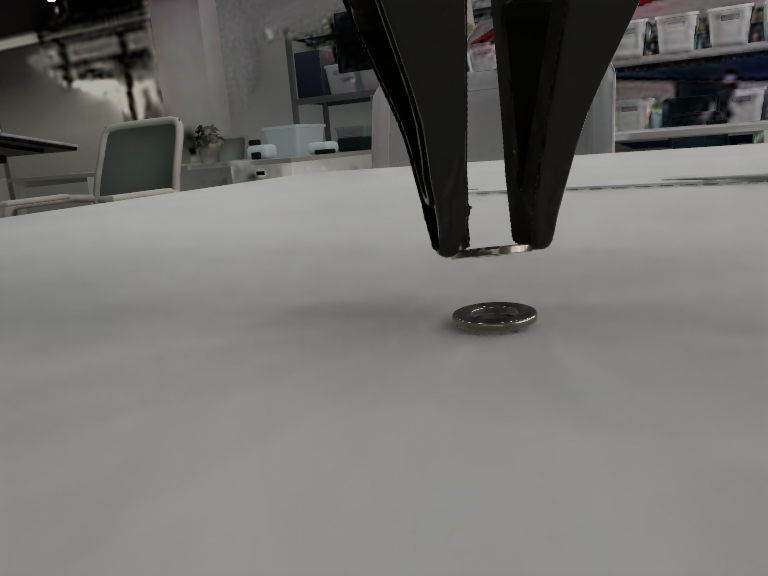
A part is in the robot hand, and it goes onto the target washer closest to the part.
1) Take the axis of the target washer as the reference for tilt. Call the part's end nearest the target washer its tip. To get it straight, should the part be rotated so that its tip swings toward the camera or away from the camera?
Away from the camera
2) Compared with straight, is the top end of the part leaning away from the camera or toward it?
Away
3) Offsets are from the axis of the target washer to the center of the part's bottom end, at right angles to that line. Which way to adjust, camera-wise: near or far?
Near.
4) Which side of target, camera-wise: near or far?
Far.
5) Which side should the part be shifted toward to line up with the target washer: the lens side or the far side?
the lens side
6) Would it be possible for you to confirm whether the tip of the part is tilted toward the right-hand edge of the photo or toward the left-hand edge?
It is tilted toward the right-hand edge.
